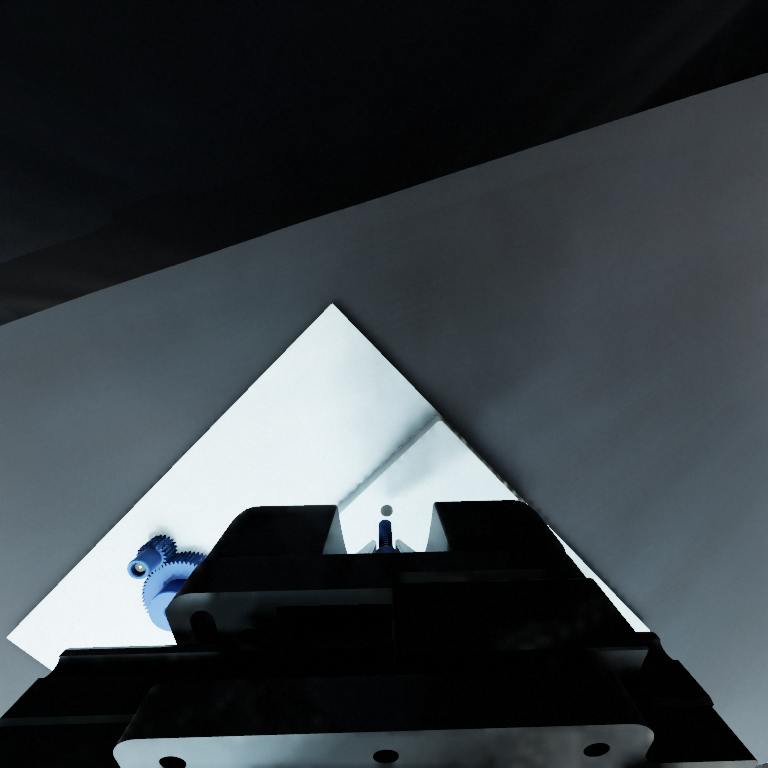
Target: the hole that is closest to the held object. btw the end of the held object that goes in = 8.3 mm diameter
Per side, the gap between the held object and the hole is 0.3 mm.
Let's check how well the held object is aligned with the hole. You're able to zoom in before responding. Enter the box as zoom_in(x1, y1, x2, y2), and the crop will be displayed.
zoom_in(350, 480, 450, 580)
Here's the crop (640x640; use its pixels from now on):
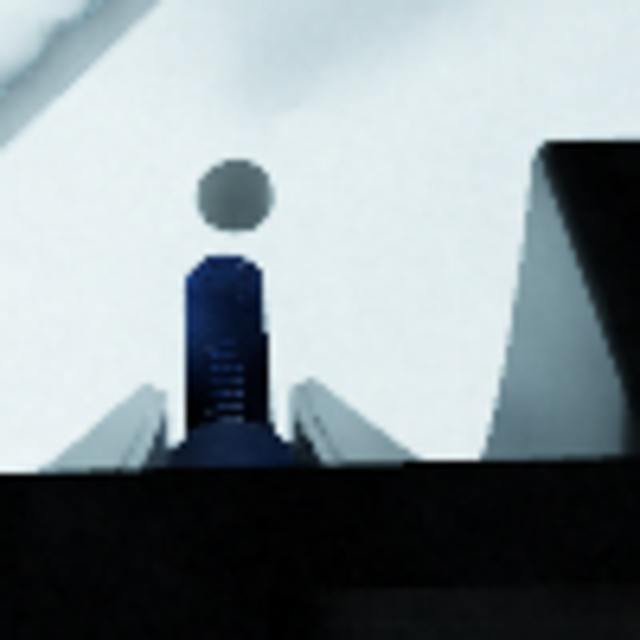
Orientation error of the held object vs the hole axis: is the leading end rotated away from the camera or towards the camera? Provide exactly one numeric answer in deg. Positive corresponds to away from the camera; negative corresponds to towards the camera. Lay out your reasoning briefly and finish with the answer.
If it were straight, the held object would be seen about 37° from end-on
It's seen about 46° from end-on
Its back end leans 46 - 37 = 9° away from the camera, so its leading end points towards the camera
Answer: -9
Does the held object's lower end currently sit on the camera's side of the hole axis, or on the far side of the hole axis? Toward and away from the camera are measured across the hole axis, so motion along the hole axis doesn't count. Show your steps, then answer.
Leading end at [223, 282], hole at [234, 196]
Gap along the axis ≈ 18.8 mm
Pushed straight in, it lands at [220, 167]
Its miss has a component of 29.7 px towards the camera
Scale that way ≈ 8.16 px/mm
Offset = 29.7 / 8.16 = 3.6 mm
Answer: Camera's side
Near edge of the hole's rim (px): [233, 160]
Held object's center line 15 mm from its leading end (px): [227, 417]
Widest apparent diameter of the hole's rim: 79 px
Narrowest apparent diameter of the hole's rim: 72 px
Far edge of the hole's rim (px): [236, 233]
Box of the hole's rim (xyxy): [195, 160, 274, 233]
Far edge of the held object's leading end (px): [225, 314]
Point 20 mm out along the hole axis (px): [240, 322]
